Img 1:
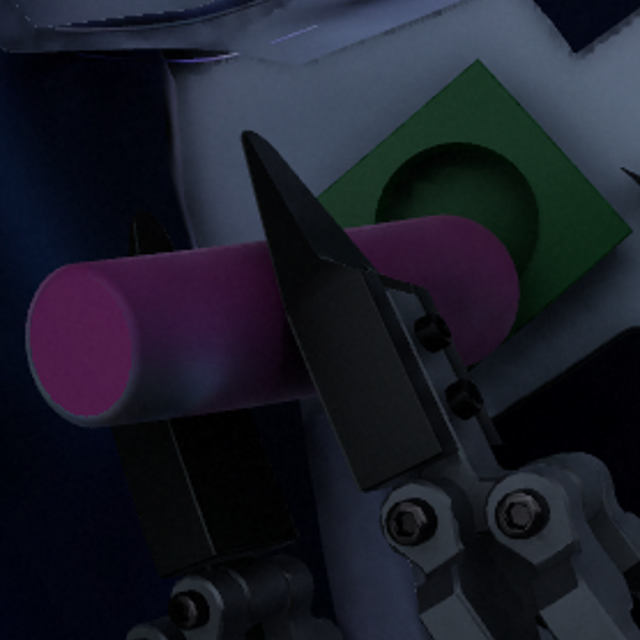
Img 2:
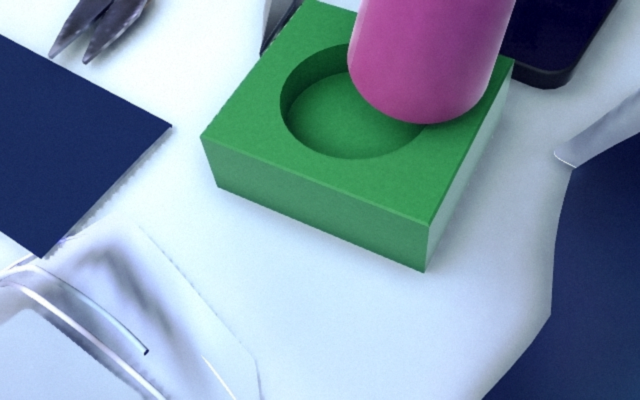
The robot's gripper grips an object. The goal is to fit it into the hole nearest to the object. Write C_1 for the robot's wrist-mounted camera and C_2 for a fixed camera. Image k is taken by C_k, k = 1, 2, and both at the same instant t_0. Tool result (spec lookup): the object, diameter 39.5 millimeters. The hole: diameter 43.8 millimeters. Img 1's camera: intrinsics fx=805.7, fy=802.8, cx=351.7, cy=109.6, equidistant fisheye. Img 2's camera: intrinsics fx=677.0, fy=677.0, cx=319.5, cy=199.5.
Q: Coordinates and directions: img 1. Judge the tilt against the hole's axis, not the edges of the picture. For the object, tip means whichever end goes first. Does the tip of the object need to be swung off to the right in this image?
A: No.

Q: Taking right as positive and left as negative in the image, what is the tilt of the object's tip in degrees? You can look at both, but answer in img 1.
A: 12°
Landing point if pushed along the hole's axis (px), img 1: (446, 291)
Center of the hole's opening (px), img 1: (456, 224)

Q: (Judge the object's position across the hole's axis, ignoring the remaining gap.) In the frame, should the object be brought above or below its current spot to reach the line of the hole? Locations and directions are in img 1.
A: Above
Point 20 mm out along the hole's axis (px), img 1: (447, 218)
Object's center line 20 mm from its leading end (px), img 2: (433, 13)

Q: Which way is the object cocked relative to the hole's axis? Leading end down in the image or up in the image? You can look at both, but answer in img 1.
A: Up

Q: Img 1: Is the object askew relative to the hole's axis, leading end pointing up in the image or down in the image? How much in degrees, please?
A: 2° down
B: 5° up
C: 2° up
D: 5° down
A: C
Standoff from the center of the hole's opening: 9 mm
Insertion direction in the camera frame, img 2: [0.08, 0.55, 0.83]

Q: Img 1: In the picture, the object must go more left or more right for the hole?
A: More right

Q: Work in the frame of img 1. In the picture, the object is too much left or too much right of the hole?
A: Too much left
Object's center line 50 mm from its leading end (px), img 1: (361, 307)
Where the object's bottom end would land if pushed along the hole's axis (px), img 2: (417, 82)
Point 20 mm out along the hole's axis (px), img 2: (354, 45)
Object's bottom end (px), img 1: (442, 292)
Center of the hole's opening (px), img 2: (356, 97)
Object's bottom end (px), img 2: (419, 61)

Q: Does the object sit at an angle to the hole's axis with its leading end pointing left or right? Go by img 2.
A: Left

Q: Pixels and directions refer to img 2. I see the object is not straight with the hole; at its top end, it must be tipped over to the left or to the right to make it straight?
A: It must be tipped to the left.
